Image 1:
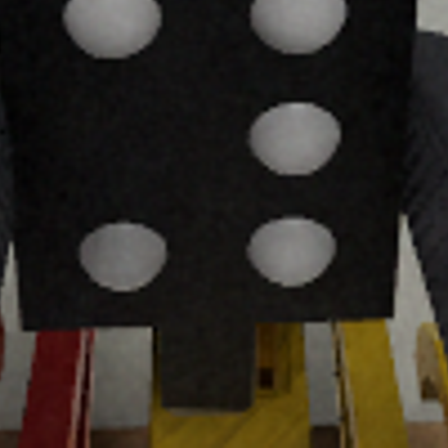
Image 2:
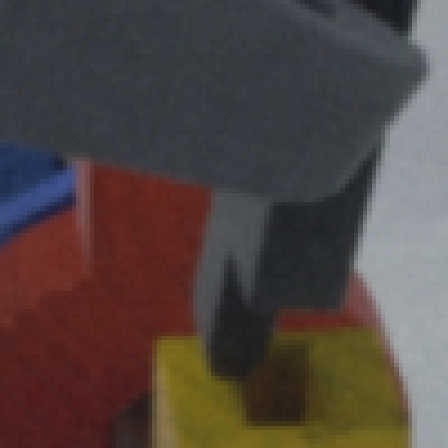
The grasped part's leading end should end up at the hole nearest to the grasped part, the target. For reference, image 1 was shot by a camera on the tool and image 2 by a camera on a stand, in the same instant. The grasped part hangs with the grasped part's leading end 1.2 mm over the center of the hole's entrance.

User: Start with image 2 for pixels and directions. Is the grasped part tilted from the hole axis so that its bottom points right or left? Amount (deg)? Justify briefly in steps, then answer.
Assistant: Bottom at (223, 358)
10 mm back along its center line: (246, 253)
If it were straight, that would be at (227, 252)
The difference has a component of 18.4 px right
At about 13.11 px/mm, that's 18.4 / 13.11 = 1.4 mm
Its top leans asin(1.4 / 10) = 8° that way, so its bottom points left
Final answer: 8° left
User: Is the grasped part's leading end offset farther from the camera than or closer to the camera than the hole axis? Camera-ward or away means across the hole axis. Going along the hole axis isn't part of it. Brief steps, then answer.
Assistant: Image 2: bottom at (223, 358), hole at (280, 382)
Image 1: bottom at (207, 394), hole at (227, 340)
Let g be the gap along the axis, d the offset away from image 2's camera, and s the offset to the right in image 2
s ≈ -4.5 mm
In image 2 it looks 1.6 mm out along the axis: 0.81 g + 0.59 d + 0.01 s = 1.6
In image 1 it looks -1.8 mm across the axis (right is positive): -0.98 d + 0.17 s = -1.8
Solving: g = 1.3 mm, d = 1.1 mm
Final answer: farther
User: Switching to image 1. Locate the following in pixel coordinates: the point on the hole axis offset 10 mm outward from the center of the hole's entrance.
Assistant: (227, 284)
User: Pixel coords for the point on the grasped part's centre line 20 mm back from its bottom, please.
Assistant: (206, 237)
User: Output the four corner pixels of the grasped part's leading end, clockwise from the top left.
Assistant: (167, 368), (246, 366), (249, 422), (167, 424)
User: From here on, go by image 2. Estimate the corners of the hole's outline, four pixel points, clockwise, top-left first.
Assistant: (226, 347), (313, 342), (336, 418), (245, 423)
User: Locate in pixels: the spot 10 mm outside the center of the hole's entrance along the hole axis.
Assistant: (286, 276)
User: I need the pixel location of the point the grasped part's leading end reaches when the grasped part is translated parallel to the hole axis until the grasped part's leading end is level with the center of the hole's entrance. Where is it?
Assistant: (223, 371)
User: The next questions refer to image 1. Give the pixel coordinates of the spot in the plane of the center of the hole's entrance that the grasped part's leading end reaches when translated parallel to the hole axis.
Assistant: (208, 401)
